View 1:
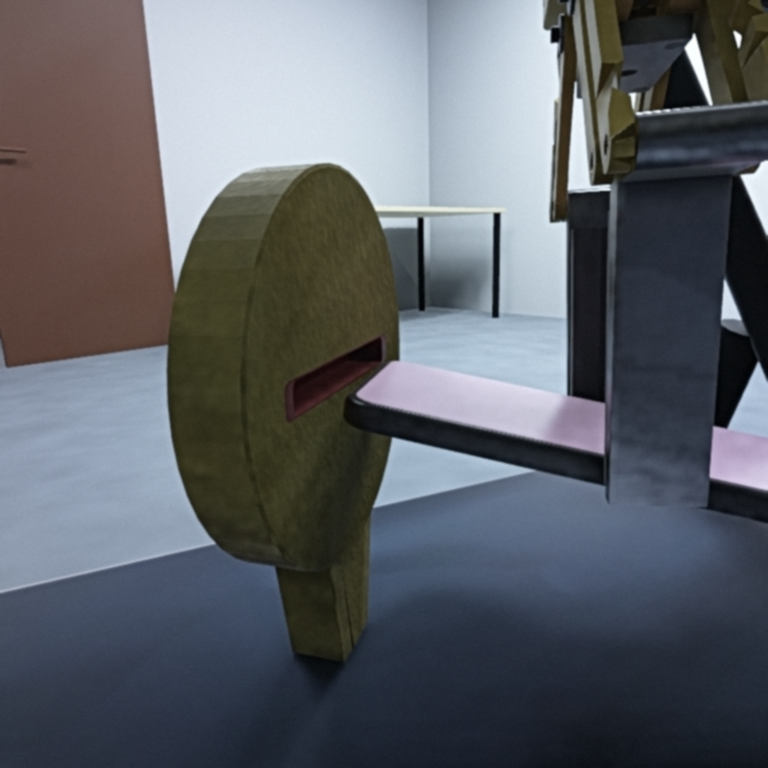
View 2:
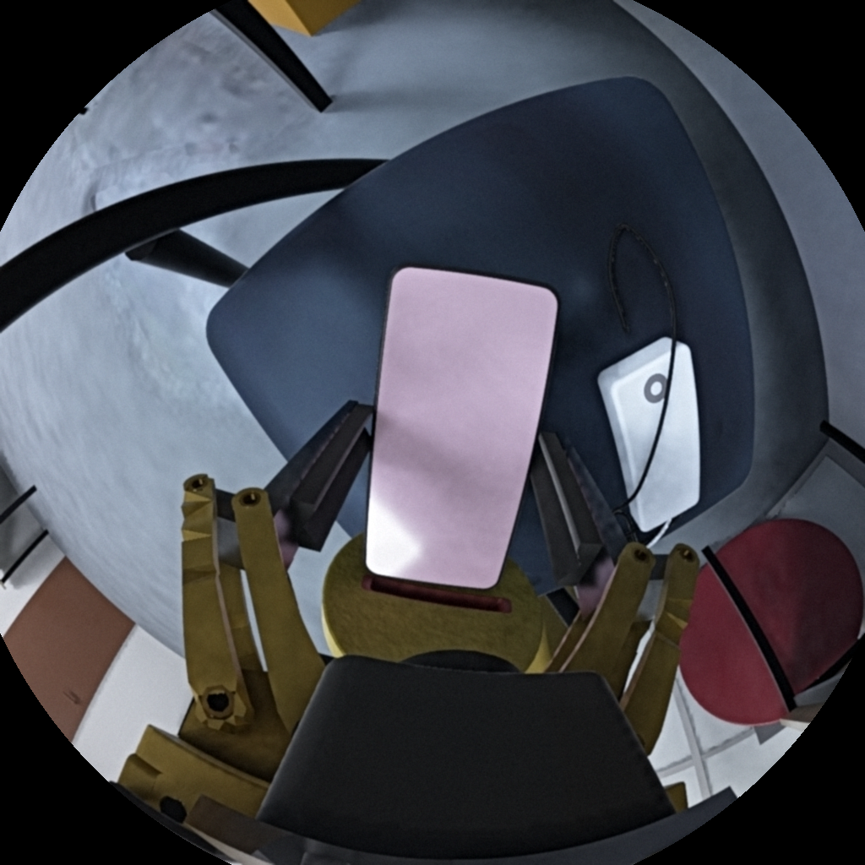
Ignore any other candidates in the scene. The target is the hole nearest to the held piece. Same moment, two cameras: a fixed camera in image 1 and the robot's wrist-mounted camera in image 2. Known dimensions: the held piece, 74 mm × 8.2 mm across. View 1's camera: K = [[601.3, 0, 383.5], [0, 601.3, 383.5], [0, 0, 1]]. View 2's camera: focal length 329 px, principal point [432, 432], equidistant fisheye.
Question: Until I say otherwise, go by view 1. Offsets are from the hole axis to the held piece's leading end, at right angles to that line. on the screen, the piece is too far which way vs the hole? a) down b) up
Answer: a
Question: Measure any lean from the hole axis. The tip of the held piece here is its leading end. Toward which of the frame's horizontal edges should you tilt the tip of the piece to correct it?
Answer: Toward the bottom edge
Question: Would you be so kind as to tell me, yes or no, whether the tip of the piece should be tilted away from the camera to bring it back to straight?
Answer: Yes
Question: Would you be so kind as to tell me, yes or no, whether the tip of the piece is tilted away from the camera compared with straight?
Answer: No
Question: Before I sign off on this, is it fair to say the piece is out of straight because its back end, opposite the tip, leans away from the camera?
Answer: Yes
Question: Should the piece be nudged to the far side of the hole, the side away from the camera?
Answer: No
